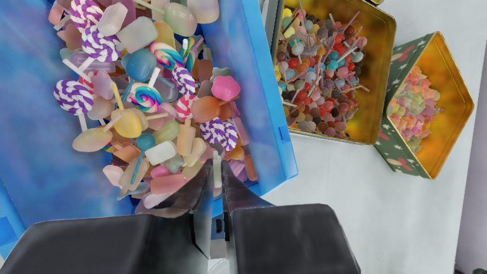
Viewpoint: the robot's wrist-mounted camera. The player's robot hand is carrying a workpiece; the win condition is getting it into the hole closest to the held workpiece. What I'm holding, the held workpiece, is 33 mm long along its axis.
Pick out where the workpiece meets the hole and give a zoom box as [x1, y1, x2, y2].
[170, 130, 290, 250]
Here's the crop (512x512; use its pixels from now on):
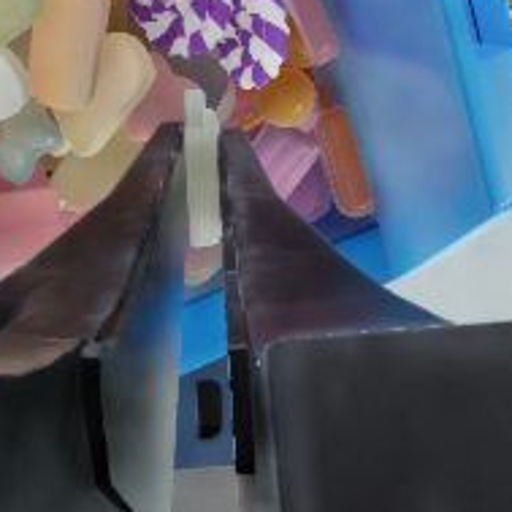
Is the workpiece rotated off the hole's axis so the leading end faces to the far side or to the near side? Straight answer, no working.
near side
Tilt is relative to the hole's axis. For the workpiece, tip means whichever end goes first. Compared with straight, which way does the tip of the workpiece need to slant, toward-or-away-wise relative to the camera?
Away from the camera
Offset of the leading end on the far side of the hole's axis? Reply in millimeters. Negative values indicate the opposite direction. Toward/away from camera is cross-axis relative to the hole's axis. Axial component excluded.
1.0
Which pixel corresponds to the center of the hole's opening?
[209, 408]
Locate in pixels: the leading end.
[206, 234]
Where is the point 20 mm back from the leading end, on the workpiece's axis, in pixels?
[202, 150]
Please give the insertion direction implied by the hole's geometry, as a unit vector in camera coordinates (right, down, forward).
[-0.04, 0.86, 0.52]
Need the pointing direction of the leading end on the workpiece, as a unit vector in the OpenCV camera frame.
[-0.02, 0.92, 0.39]
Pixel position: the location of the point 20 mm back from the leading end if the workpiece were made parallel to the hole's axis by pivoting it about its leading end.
[202, 159]
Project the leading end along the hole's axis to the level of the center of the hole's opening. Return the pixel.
[215, 403]
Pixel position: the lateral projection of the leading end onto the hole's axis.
[198, 239]
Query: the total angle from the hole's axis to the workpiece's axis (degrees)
8.5
